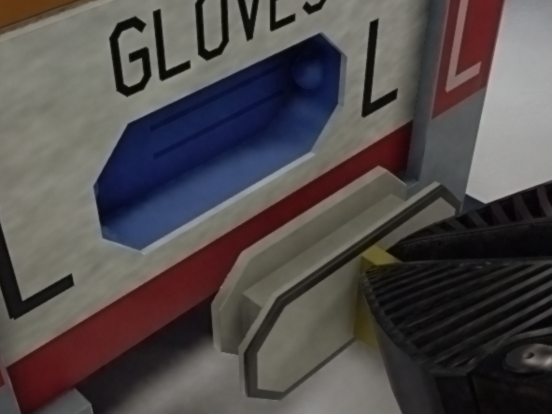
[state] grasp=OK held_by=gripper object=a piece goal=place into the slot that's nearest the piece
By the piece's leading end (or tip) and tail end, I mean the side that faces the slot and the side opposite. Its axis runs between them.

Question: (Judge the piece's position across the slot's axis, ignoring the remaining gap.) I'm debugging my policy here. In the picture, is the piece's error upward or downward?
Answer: Downward

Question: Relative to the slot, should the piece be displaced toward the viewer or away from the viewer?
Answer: Toward the viewer
